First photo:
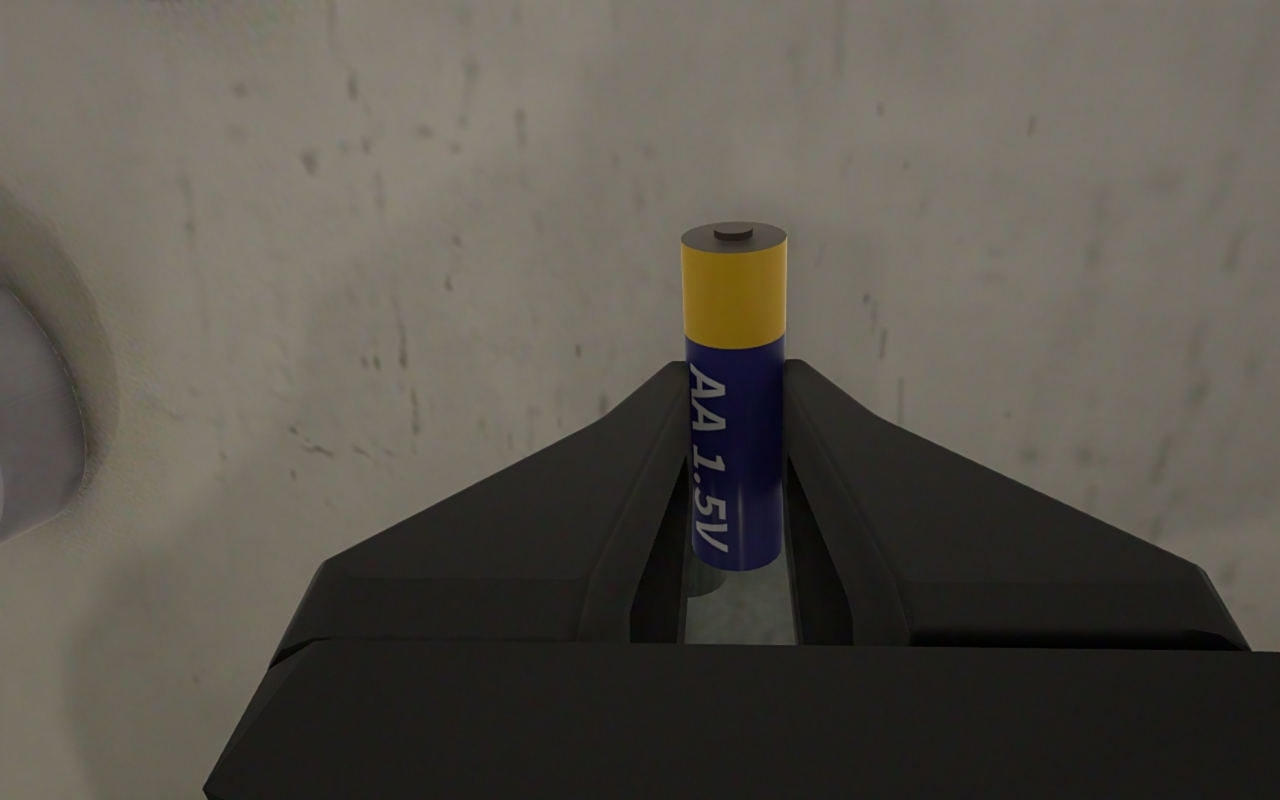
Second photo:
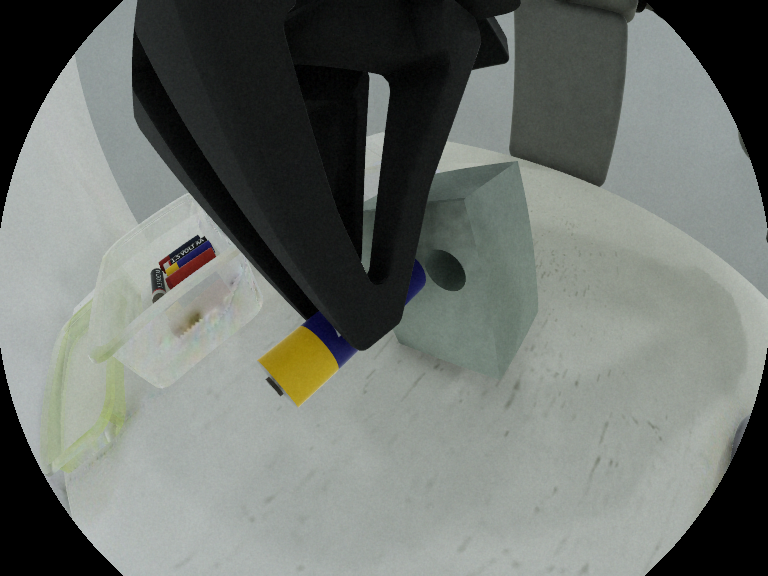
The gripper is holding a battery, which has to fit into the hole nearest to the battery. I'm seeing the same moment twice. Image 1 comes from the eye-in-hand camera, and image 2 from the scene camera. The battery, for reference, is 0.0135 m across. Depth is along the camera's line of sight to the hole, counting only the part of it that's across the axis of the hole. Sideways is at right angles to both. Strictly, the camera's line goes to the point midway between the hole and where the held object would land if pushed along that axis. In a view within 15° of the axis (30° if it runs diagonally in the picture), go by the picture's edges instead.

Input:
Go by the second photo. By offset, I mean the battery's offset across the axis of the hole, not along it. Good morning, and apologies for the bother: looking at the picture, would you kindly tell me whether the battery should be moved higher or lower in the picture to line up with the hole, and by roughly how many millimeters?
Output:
Lower, by 7.4 mm

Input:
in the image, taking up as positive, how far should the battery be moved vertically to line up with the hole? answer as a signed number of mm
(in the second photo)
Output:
-7.4 mm

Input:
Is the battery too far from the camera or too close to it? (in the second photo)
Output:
Too far from the camera, by 4.8 mm.

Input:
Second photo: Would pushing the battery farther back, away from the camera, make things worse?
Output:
Yes

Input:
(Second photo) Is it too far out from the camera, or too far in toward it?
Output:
Too far out from the camera, 4.8 mm.

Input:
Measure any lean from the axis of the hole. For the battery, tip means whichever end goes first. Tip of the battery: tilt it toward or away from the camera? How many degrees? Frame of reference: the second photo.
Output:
Toward, 6°

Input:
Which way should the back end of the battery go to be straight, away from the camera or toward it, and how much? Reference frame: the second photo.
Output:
Away from the camera, 6 degrees.
